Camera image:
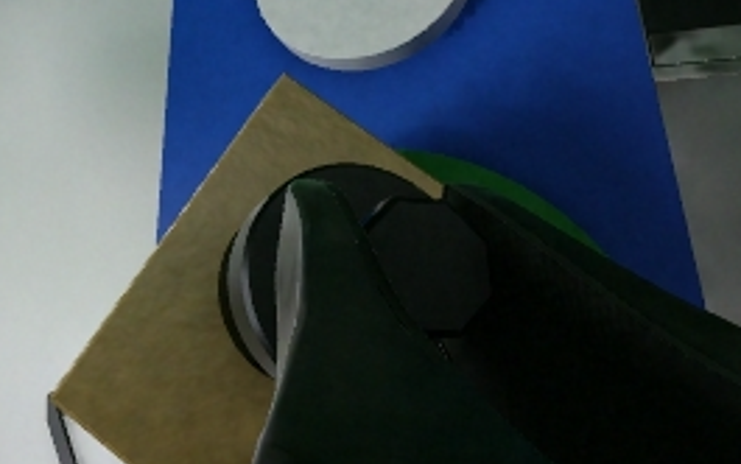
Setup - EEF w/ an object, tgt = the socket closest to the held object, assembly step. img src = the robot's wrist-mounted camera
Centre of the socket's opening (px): (307, 292)
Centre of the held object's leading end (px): (334, 286)
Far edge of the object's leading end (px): (437, 273)
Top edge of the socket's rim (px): (290, 201)
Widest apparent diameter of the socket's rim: 193 px
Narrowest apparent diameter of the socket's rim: 173 px
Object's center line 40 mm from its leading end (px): (419, 266)
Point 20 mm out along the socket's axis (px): (334, 288)
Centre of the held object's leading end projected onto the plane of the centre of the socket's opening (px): (289, 292)
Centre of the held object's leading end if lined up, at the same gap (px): (356, 286)
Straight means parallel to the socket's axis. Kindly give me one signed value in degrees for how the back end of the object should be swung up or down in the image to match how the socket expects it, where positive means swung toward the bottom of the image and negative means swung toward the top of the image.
+2°
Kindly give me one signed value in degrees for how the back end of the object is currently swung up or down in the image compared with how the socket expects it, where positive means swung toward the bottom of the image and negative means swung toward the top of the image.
-2°
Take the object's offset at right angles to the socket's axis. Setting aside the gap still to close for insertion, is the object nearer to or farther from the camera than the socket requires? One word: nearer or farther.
nearer
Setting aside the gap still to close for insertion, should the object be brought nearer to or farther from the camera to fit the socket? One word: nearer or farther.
farther
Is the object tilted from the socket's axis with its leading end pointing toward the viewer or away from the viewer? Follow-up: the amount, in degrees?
Away, 1 degree
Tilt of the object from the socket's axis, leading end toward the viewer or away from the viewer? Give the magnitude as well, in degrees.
Away, 1 degree
